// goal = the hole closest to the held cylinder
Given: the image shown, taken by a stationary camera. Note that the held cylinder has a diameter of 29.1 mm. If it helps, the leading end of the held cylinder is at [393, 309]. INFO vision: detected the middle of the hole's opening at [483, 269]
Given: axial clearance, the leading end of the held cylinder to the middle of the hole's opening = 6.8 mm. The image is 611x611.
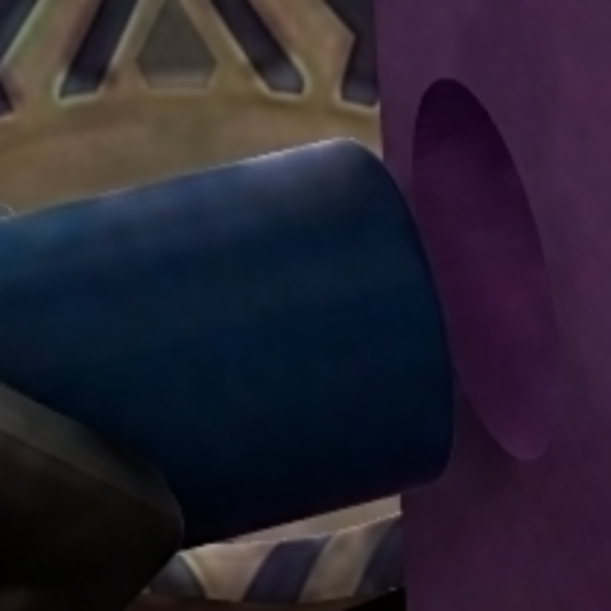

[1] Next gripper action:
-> Move the held cylinder 2 mm toward the top of the picture and 4 mm nearer to the camera. Then slide it straight in.
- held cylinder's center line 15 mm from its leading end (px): [218, 353]
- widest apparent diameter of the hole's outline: 391 px
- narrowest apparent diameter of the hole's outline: 119 px
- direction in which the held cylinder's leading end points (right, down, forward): [0.95, -0.22, 0.23]
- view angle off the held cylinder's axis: 74°
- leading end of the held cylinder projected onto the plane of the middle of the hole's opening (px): [470, 291]
